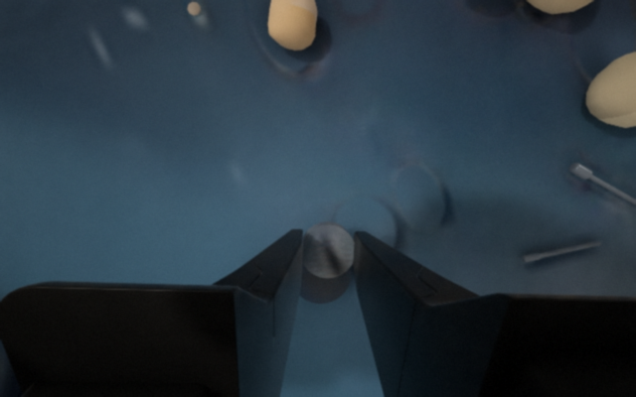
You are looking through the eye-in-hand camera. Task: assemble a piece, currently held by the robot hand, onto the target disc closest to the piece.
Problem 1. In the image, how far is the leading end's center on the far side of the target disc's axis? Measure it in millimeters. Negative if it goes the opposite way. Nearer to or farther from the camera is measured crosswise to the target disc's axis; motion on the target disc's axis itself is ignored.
-21
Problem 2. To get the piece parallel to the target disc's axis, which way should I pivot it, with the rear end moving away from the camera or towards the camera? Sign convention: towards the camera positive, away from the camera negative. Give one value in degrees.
+2
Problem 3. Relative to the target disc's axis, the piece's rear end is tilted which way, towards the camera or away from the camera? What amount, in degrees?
2 degrees away
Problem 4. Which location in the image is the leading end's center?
(327, 247)
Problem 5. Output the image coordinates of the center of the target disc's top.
(320, 274)
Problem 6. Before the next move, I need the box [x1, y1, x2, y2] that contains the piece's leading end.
[300, 221, 353, 272]
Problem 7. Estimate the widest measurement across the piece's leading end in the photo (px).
52
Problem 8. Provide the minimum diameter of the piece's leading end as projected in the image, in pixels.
51
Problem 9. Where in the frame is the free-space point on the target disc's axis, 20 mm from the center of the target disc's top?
(322, 290)
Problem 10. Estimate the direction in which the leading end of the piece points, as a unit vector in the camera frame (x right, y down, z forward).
[-0.04, -0.12, 0.99]
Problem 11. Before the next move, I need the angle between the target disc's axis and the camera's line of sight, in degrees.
19
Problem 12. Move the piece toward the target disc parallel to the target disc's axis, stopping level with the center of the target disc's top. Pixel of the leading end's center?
(323, 231)
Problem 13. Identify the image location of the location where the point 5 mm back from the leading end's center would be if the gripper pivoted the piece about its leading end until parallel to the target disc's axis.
(327, 250)
